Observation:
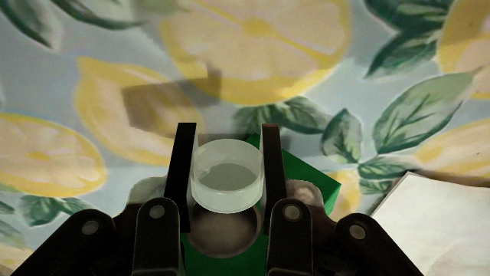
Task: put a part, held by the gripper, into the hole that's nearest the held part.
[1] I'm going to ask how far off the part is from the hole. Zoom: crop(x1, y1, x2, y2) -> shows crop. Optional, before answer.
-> crop(130, 116, 290, 276)
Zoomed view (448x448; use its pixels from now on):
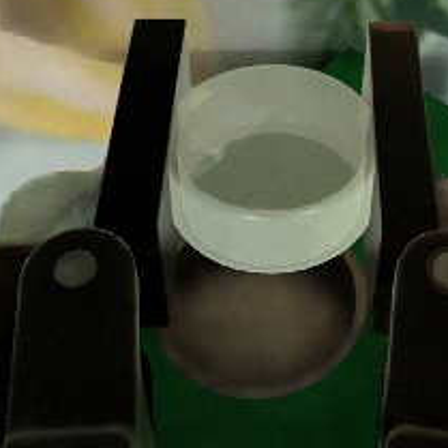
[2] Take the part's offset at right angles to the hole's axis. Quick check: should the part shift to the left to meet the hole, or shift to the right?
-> It should shift to the left.
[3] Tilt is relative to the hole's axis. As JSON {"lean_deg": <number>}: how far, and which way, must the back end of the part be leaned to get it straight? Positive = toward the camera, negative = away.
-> {"lean_deg": 7}
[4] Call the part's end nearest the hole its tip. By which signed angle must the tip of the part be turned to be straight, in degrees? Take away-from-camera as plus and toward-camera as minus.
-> +7°
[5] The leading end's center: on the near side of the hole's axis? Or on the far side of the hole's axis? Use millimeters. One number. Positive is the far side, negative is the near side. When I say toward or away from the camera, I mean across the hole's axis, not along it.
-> -3
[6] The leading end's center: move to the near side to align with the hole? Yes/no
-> No
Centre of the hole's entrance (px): (258, 295)
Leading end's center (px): (272, 195)
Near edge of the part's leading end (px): (276, 278)
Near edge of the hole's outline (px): (260, 388)
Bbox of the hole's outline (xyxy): [159, 214, 356, 388]
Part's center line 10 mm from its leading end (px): (272, 141)
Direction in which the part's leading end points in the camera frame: [-0.02, 0.77, 0.64]
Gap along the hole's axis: 30 mm
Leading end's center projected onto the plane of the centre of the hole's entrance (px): (275, 310)
